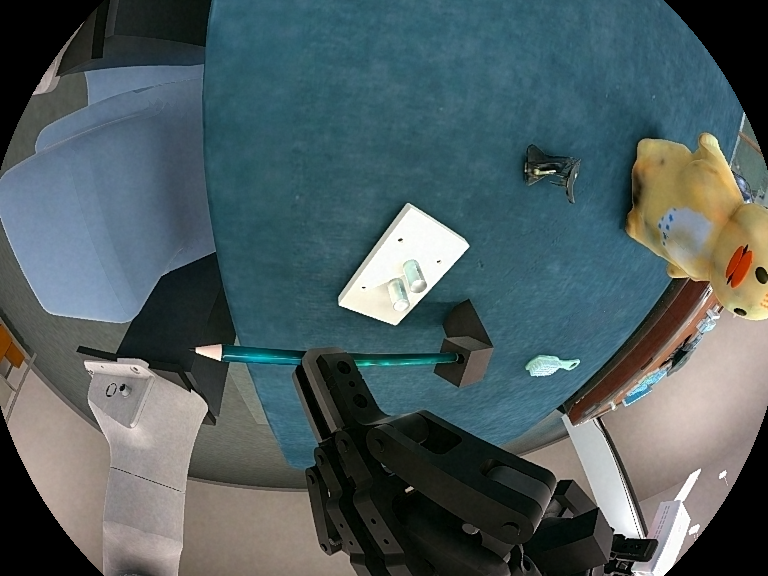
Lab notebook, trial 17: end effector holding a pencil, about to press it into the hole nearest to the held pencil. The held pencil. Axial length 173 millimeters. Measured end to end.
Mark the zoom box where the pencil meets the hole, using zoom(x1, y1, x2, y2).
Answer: zoom(400, 320, 500, 420)
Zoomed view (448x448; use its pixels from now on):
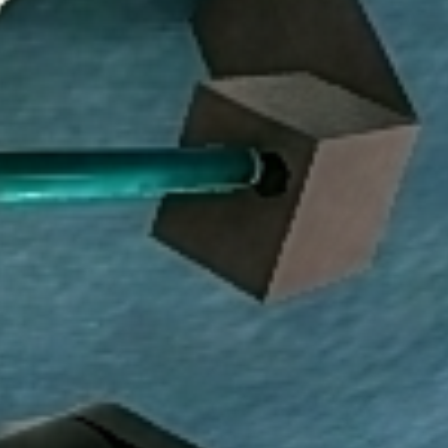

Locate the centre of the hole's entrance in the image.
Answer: (269, 175)

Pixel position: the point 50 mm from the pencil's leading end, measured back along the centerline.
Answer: (43, 174)

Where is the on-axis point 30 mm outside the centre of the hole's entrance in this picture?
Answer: (157, 195)

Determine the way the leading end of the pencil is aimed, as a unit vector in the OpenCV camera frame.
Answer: [0.75, 0.16, 0.64]

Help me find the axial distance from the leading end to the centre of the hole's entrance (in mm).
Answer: 1.4 mm

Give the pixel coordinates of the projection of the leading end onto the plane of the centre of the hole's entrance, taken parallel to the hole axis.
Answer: (253, 166)

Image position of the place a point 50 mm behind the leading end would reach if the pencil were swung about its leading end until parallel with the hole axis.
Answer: (41, 199)

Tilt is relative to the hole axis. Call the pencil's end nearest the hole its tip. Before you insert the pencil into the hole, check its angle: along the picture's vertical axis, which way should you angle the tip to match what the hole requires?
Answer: Up

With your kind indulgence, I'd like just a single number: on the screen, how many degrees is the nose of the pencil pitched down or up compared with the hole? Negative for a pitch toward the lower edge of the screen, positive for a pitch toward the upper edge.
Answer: -4°

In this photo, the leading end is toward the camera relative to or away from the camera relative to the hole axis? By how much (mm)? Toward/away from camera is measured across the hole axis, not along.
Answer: Away, 2.9 mm

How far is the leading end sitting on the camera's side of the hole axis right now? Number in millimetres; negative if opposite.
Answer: -2.9
